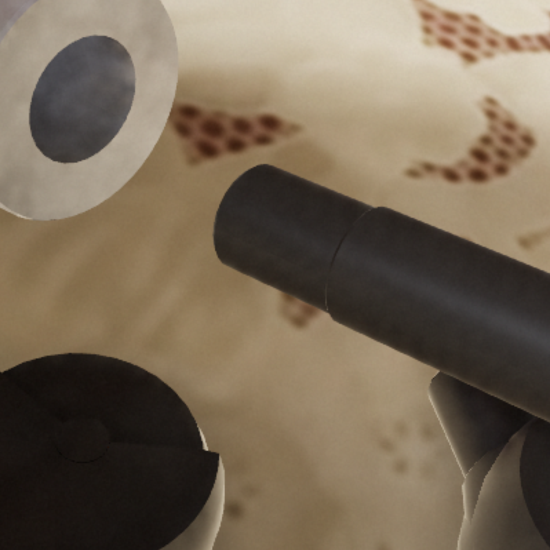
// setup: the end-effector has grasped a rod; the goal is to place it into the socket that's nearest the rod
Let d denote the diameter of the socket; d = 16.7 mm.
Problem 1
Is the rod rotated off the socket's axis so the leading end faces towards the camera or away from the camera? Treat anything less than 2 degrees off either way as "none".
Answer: none

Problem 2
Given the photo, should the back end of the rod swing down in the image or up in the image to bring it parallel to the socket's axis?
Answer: down

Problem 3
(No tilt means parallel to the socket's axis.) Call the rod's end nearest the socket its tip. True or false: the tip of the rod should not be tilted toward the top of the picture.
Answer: False

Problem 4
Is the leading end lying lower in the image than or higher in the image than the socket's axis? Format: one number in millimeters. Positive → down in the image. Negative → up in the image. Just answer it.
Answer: 3.5

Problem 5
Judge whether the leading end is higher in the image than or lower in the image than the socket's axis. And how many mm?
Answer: lower, 3.5 mm

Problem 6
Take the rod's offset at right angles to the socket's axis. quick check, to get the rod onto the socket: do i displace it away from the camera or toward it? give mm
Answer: toward the camera, 5.3 mm

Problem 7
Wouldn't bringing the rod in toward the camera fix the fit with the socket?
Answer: Yes
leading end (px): [246, 214]
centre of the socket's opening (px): [84, 100]
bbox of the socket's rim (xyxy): [29, 35, 135, 163]
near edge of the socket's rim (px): [39, 76]
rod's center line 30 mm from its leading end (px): [468, 310]
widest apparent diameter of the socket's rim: 136 px
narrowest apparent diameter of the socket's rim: 95 px
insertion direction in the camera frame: [-0.81, -0.36, 0.47]
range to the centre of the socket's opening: 14.7 cm
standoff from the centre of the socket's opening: 25.3 mm
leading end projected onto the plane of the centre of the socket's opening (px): [97, 138]
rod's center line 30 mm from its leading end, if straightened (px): [460, 323]
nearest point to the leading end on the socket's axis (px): [237, 175]
